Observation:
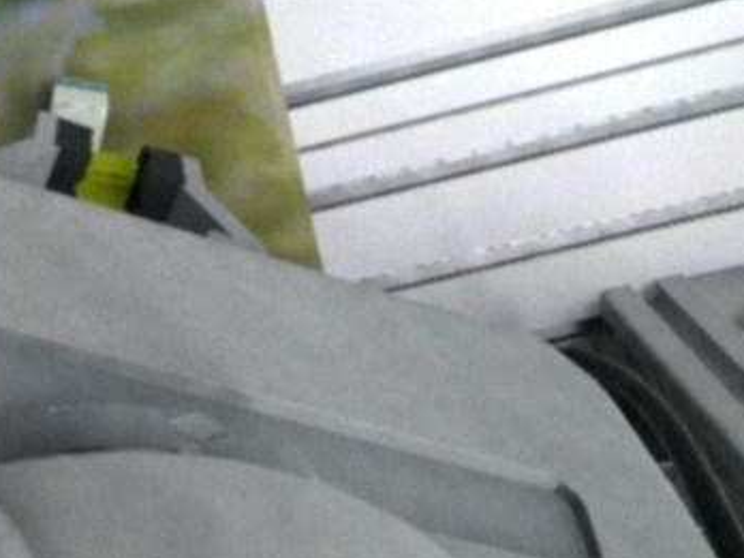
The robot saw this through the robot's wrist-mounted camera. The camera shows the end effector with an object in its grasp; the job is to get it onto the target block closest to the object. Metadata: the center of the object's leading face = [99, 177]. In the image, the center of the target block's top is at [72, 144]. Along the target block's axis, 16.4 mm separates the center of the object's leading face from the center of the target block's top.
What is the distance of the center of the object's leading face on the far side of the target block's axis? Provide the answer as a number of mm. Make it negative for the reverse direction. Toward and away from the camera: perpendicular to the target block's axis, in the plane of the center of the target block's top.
0.1

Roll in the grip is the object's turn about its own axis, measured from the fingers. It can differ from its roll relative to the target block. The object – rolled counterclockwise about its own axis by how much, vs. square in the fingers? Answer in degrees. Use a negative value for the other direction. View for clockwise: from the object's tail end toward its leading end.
8

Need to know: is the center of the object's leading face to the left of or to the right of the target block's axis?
right

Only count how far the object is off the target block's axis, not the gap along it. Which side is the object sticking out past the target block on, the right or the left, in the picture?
right

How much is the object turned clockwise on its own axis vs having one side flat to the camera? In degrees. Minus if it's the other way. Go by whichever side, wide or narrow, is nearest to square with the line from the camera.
11

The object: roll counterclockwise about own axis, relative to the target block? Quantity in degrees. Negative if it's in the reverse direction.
-2

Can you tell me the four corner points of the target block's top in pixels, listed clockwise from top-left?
[54, 106], [103, 114], [89, 179], [42, 172]

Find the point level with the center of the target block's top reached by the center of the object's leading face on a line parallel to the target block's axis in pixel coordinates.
[100, 145]
